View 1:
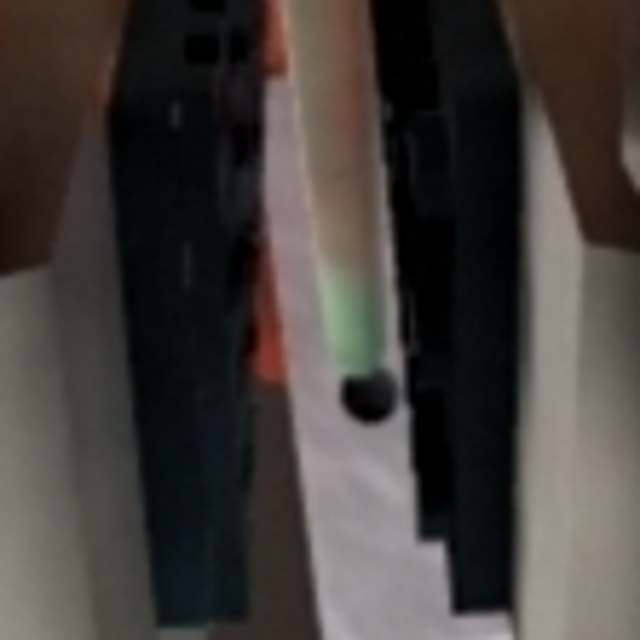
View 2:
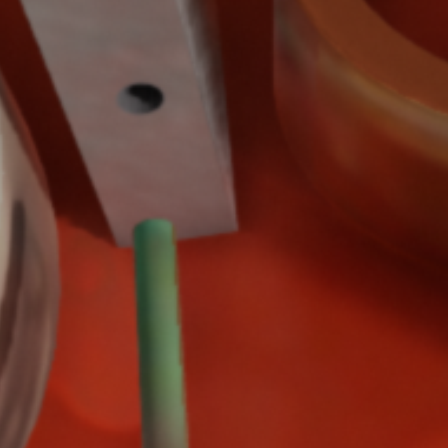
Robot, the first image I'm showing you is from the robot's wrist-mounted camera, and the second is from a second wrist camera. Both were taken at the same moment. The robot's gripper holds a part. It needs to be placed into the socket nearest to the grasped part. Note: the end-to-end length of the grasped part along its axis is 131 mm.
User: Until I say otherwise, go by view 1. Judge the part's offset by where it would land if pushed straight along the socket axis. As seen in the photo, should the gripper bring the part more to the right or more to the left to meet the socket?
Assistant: It should bring it more to the right.
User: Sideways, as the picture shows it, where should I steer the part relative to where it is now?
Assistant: Further right
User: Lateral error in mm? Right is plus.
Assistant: -1.0 mm
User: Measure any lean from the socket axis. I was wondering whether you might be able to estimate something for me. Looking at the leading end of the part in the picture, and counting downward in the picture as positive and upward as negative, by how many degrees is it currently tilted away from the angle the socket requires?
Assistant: +3.6°
